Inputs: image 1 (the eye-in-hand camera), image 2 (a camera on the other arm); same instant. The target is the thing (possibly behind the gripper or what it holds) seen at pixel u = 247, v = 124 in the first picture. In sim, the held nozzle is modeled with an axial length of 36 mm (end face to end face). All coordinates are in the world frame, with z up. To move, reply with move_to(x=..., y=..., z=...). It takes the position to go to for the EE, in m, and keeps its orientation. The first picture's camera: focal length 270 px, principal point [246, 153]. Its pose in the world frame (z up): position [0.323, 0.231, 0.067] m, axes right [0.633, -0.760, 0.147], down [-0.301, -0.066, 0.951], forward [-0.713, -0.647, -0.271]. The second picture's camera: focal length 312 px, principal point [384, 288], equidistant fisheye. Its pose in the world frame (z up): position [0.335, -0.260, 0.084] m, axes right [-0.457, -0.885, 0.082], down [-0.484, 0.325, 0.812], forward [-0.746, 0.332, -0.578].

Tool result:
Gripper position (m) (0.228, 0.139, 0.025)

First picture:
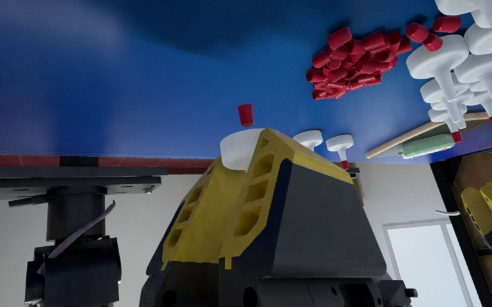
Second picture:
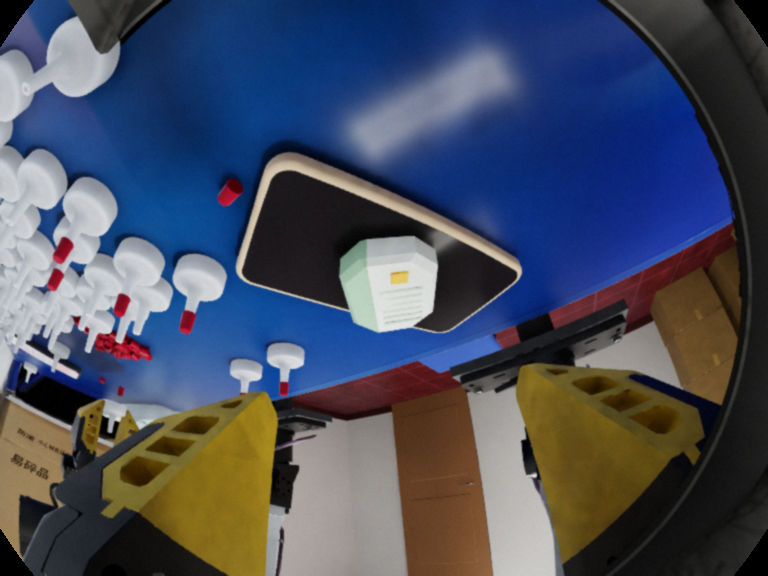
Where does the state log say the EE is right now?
(0.228, 0.139, 0.025)
